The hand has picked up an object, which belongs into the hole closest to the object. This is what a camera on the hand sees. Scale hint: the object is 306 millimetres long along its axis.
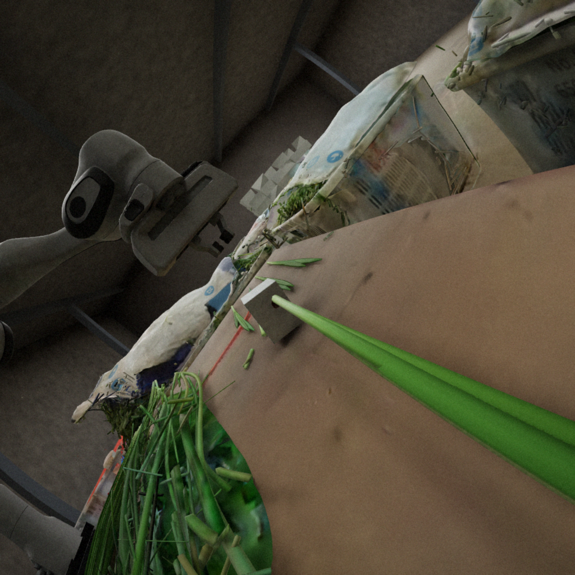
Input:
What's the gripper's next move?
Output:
Shift the object 3 mm right and 5 mm down in the image. Then push it straight in.
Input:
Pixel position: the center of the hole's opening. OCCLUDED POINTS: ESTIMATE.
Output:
[276, 302]
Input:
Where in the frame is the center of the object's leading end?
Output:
[274, 298]
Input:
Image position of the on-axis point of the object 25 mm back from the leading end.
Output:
[284, 303]
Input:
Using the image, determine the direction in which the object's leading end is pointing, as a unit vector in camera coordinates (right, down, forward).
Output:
[-0.24, -0.08, 0.97]
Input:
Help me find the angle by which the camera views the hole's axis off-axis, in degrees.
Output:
13
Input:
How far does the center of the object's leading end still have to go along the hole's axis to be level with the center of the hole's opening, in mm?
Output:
Hard to tell from nearly end-on: about 7 to 26 mm. A side view would settle it.
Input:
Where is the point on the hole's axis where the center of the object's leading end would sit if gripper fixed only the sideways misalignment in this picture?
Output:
[280, 305]
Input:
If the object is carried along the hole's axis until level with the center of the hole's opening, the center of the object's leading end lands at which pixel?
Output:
[270, 296]
